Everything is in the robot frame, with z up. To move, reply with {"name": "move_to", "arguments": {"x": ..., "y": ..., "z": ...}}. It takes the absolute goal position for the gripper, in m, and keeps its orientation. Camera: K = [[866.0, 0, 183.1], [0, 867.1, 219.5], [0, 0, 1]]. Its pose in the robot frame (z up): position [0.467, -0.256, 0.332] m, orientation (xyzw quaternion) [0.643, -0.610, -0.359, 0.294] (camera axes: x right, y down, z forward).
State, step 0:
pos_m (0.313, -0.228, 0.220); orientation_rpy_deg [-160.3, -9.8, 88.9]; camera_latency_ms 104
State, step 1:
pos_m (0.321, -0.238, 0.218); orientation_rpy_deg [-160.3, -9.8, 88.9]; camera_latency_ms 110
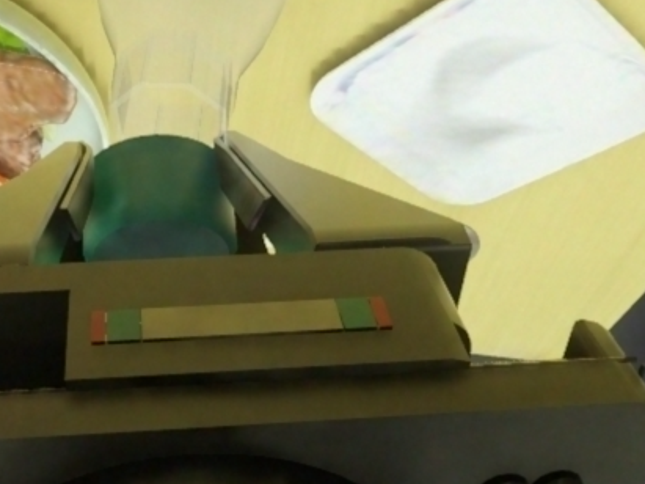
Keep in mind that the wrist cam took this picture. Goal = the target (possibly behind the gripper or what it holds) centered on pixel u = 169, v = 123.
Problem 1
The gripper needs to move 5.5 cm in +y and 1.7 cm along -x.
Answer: {"name": "move_to", "arguments": {"x": 0.304, "y": -0.183, "z": 0.218}}
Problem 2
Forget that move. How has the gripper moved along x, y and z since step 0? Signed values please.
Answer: (0.008, -0.010, -0.002)
